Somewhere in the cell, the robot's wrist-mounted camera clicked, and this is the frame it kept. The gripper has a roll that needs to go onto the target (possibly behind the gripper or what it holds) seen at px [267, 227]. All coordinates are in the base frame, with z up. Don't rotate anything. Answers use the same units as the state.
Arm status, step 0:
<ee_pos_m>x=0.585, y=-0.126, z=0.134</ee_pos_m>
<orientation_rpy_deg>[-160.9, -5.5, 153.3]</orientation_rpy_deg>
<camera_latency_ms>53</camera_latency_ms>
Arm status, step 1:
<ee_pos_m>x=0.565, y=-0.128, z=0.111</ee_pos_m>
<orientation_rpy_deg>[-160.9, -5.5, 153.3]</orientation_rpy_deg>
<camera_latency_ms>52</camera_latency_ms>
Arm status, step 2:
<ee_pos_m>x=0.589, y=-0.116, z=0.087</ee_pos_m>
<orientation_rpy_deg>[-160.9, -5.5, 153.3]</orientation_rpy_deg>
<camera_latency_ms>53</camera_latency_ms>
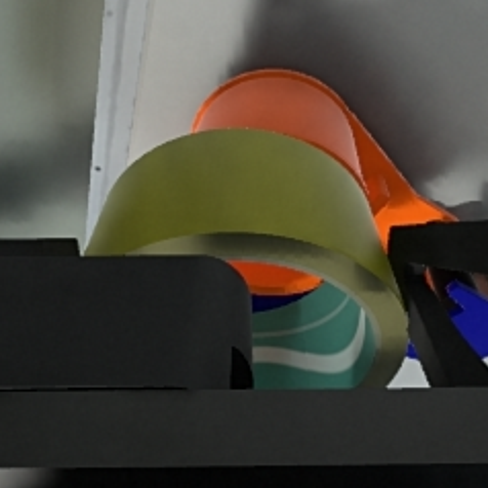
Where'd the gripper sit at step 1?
x=0.565, y=-0.128, z=0.111
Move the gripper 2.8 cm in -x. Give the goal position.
x=0.561, y=-0.116, z=0.087
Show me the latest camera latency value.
53 ms
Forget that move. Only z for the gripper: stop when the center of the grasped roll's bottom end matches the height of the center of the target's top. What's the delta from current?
x=0.000, y=0.000, z=-0.007
